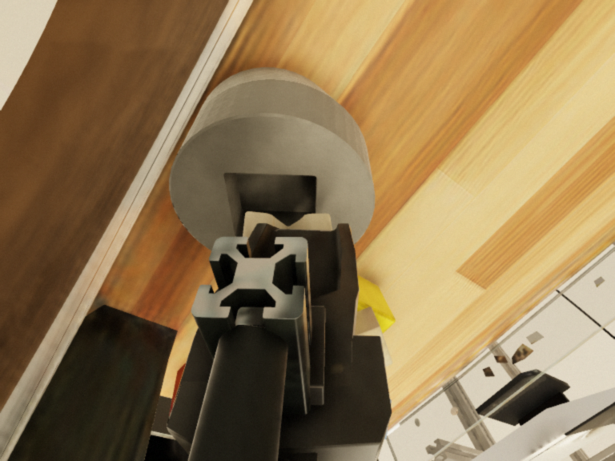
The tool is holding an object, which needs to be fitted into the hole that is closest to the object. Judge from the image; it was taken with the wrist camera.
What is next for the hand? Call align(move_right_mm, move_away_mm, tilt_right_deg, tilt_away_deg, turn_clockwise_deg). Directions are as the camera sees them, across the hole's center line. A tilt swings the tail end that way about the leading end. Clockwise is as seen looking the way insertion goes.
align(-5.7, -2.6, -5, 4, -3)
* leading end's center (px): (286, 242)
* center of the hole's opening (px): (272, 209)
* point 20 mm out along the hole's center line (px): (266, 255)
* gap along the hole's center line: 11.5 mm
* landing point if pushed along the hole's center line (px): (289, 217)
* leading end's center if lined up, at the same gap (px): (269, 234)
